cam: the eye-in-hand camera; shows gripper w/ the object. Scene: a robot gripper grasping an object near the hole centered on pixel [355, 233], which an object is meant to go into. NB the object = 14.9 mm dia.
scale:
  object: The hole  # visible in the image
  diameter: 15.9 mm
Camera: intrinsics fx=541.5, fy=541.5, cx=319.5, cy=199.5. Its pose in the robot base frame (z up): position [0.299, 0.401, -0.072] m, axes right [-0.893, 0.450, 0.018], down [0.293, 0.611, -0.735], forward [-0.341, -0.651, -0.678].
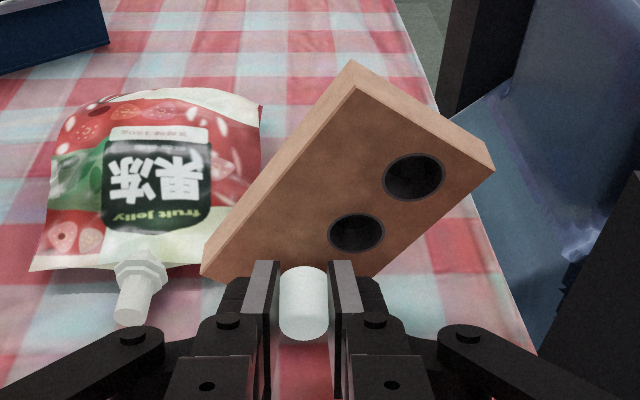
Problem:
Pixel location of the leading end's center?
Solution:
[304, 281]

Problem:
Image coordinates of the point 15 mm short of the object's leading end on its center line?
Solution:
[303, 325]

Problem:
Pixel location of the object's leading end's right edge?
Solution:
[329, 280]

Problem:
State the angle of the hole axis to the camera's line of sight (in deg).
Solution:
47°

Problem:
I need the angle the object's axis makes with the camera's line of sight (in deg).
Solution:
52°

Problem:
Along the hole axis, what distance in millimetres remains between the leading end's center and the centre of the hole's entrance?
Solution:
12.5 mm

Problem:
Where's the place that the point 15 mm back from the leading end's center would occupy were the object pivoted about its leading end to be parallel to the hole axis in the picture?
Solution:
[305, 325]

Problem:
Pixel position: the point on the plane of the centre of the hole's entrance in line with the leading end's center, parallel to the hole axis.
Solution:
[304, 250]

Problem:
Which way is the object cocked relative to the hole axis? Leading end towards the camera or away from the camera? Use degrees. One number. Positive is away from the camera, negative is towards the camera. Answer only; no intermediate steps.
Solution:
0

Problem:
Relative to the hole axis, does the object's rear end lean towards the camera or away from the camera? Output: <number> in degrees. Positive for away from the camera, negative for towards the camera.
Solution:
0

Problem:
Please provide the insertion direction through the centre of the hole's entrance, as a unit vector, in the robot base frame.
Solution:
[-0.42, -0.91, 0.00]

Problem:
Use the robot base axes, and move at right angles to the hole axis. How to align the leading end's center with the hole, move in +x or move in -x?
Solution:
-x

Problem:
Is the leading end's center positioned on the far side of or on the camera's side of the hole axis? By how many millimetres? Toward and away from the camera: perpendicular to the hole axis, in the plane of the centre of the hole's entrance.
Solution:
far side, 6.0 mm

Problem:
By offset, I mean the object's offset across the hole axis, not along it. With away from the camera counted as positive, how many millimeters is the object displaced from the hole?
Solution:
6.0 mm

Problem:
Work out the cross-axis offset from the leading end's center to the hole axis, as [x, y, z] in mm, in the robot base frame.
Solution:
[-14.3, 6.6, 7.1]

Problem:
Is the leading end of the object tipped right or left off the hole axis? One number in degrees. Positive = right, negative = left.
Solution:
1
